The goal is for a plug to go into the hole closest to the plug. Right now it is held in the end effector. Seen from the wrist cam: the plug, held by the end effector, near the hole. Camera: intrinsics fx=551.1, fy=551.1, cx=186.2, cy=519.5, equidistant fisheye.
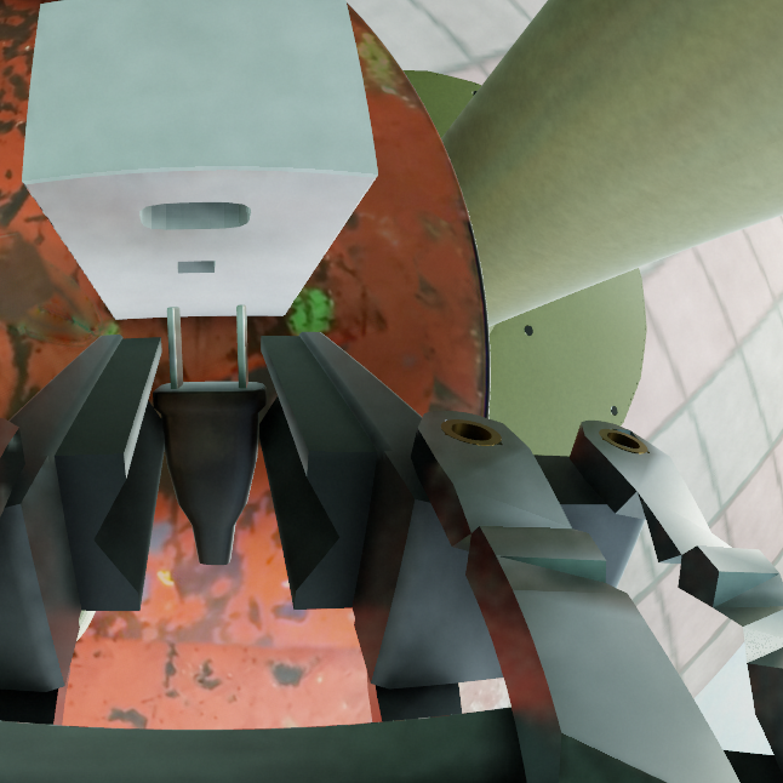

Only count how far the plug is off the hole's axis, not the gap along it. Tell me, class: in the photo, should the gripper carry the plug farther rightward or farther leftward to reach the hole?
It should carry it farther leftward.
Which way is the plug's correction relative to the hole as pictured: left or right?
Left
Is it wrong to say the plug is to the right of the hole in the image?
No
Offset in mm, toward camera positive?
4.4 mm
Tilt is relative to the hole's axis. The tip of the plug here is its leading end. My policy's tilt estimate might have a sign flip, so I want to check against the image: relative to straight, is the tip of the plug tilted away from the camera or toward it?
The tip is tilted toward the camera.
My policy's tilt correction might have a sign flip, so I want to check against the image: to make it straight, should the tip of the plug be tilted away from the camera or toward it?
The tip should be tilted away from the camera.
